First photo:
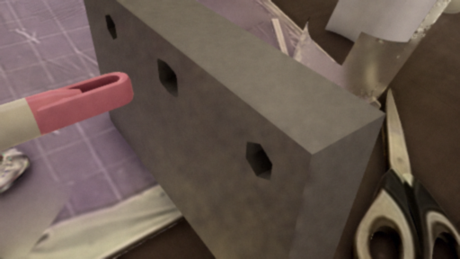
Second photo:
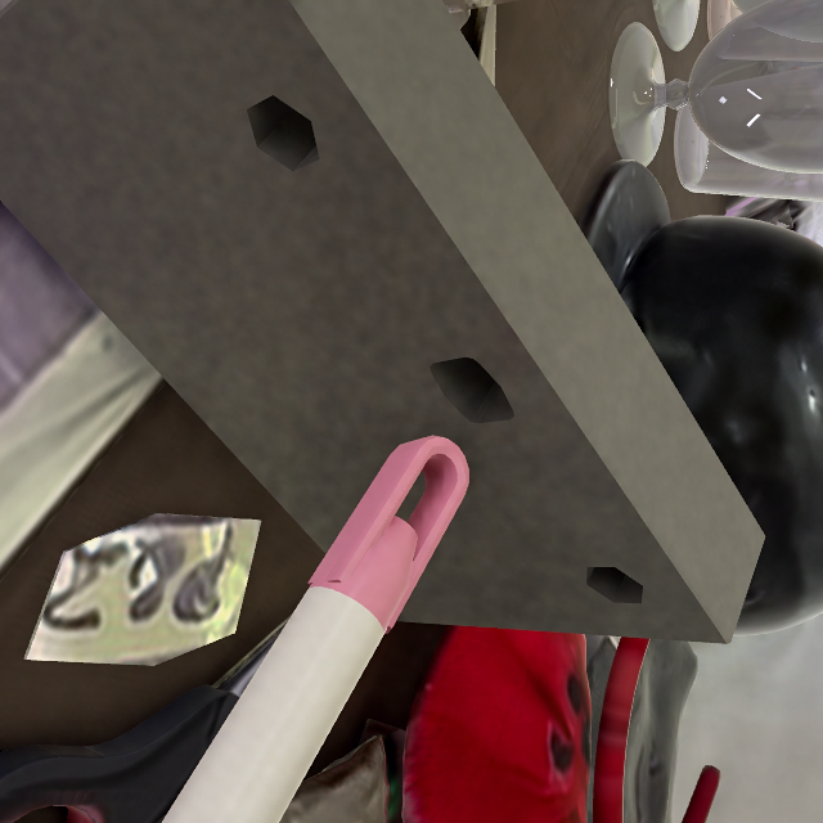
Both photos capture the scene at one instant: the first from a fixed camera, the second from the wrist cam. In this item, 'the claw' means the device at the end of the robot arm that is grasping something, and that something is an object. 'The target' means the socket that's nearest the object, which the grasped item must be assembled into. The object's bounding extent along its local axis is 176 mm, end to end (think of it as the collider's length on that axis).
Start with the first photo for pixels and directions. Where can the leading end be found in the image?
[130, 84]
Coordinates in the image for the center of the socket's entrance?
[167, 78]
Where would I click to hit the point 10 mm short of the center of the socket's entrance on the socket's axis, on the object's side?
[143, 86]
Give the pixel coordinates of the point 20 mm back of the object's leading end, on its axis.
[74, 103]
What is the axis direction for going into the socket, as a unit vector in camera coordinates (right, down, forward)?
[0.81, -0.36, 0.47]
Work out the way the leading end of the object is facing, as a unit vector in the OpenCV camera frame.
[0.80, -0.37, 0.47]
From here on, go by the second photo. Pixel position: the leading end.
[443, 448]
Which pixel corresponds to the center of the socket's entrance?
[471, 391]
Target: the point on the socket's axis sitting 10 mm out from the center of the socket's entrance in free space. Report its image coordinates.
[446, 432]
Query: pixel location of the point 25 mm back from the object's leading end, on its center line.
[370, 570]
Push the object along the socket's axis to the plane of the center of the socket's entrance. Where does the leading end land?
[479, 387]
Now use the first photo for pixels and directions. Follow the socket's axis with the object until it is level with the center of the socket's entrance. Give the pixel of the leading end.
[166, 72]
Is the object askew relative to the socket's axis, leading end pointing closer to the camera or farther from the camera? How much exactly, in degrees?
0.2° farther
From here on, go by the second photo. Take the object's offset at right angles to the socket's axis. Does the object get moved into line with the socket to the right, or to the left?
left
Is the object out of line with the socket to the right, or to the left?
right
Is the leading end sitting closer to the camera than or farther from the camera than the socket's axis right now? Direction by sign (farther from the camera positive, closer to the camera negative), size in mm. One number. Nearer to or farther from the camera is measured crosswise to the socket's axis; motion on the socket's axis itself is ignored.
-2.0
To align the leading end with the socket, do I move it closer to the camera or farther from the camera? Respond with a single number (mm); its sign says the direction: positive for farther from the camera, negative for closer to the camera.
2.0
